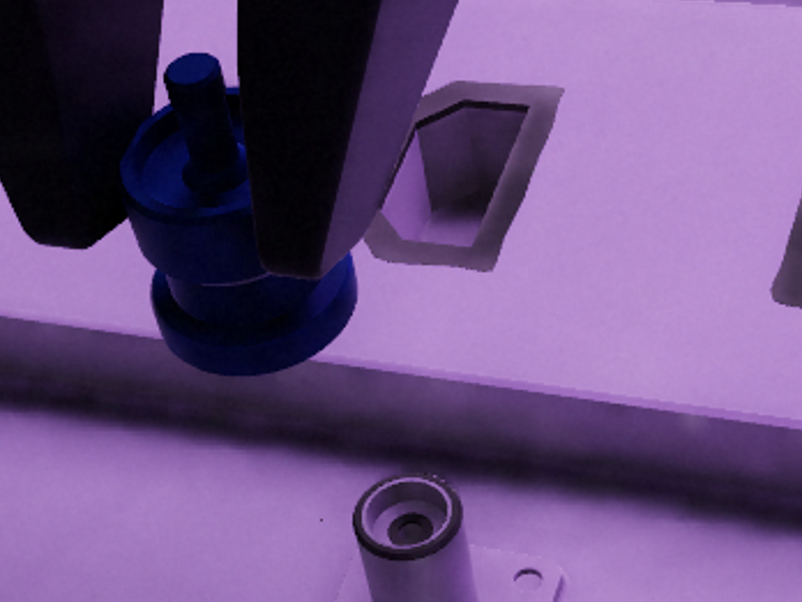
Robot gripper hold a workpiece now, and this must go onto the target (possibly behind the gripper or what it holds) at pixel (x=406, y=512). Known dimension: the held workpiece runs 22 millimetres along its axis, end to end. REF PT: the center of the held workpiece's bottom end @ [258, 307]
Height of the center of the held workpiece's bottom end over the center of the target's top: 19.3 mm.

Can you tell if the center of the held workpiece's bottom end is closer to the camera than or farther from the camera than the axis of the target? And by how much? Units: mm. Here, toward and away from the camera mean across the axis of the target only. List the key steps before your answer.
Bottom at [258, 307], target at [406, 512]
Gap along the axis ≈ 19.3 mm
Pushed straight on, it lands at [304, 477]
Its miss has a component of 58.3 px farther from the camera
Scale that way ≈ 9.94 px/mm
Offset = 58.3 / 9.94 = 5.9 mm
Answer: farther, 5.9 mm
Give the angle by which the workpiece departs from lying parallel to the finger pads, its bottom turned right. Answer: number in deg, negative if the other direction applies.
1
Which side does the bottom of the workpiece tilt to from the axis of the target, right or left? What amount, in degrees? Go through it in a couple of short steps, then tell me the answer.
Bottom at [258, 307]
20 mm back along its center line: [197, 93]
If it were straight, that would be at [201, 95]
The difference has a component of 3.8 px left
At about 15.45 px/mm, that's 3.8 / 15.45 = 0.2 mm
Its top leans asin(0.2 / 20) = 1° that way, so its bottom points right
Answer: right, 1°
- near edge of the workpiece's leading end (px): [274, 378]
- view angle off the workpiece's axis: 46°
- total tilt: 1°
